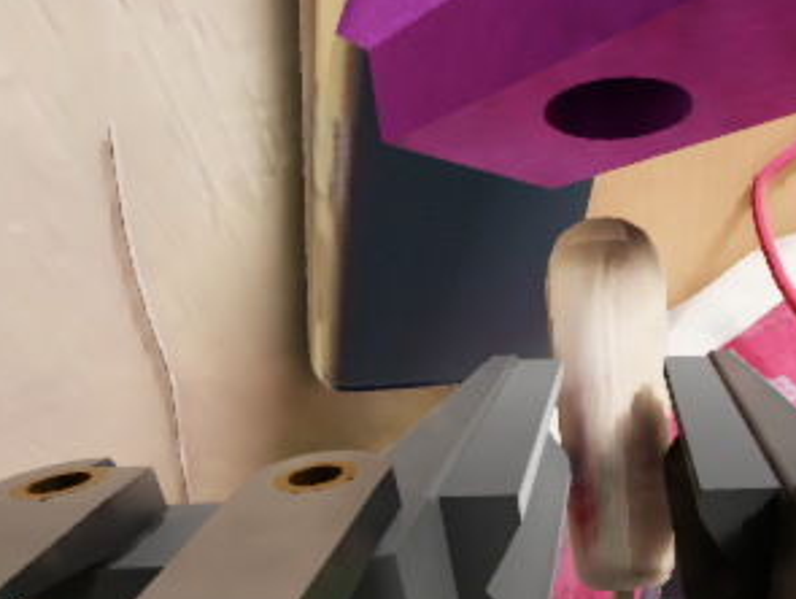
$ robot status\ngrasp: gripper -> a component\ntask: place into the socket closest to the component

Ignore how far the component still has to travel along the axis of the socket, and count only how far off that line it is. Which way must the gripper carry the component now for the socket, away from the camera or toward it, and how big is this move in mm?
Away from the camera, 5.5 mm.
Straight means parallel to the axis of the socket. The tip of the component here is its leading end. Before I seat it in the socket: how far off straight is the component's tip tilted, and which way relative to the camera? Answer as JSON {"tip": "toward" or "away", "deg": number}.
{"tip": "away", "deg": 7}
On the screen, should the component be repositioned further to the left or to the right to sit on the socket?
It should be repositioned further to the right.
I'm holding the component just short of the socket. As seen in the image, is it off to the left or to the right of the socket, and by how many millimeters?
To the left, 4.5 mm
